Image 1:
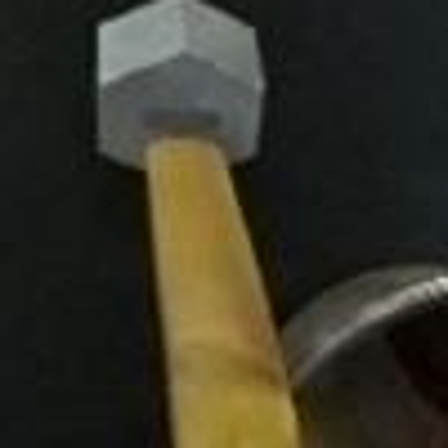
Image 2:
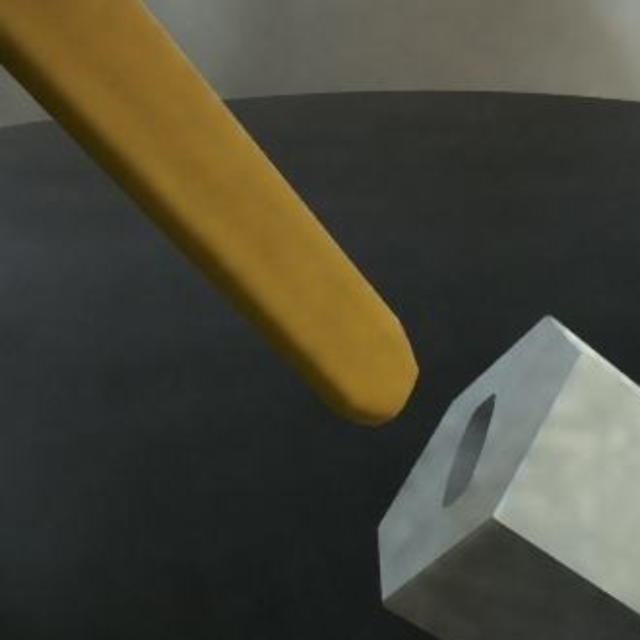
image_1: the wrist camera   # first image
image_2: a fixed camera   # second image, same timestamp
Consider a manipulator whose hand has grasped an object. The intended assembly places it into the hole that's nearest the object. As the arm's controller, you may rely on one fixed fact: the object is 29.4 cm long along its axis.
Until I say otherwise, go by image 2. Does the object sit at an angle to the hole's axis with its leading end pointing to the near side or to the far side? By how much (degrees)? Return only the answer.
10.5 deg to the far side
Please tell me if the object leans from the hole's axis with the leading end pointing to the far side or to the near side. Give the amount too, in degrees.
10.5 deg to the far side
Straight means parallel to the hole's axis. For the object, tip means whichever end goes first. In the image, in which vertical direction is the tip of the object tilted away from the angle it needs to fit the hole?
Down
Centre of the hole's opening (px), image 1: [180, 120]
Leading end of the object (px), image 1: [182, 147]
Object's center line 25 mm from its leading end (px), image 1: [188, 183]
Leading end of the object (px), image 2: [396, 396]
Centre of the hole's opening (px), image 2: [469, 449]
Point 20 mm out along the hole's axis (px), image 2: [349, 366]
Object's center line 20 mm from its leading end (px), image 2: [293, 283]
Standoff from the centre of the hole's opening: 12.7 mm
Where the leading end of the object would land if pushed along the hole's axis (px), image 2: [470, 447]
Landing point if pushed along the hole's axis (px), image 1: [179, 119]
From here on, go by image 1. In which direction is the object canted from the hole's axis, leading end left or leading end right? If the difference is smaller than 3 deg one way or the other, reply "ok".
ok
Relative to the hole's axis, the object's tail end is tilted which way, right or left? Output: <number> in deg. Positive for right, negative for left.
1.5
